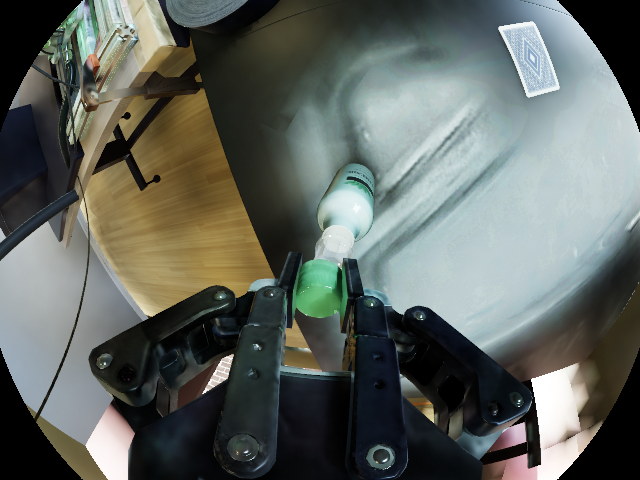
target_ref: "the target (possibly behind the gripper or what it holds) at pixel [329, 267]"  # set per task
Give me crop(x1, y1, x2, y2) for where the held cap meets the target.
crop(280, 230, 390, 340)
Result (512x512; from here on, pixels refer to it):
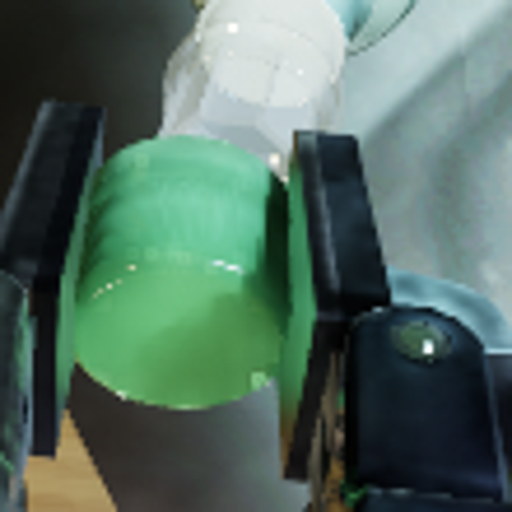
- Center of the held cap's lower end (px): (186, 217)
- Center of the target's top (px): (229, 176)
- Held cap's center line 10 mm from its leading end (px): (183, 277)
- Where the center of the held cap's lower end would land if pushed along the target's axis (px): (207, 155)
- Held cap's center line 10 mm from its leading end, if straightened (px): (166, 276)
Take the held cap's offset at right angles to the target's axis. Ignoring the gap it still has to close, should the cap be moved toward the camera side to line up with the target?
No
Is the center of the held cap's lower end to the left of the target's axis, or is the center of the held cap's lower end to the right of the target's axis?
Left
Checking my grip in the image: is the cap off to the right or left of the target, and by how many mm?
Left, 3.5 mm
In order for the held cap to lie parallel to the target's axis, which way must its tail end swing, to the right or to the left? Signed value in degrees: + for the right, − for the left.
-11
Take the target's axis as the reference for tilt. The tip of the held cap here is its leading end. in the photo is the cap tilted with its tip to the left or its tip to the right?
left
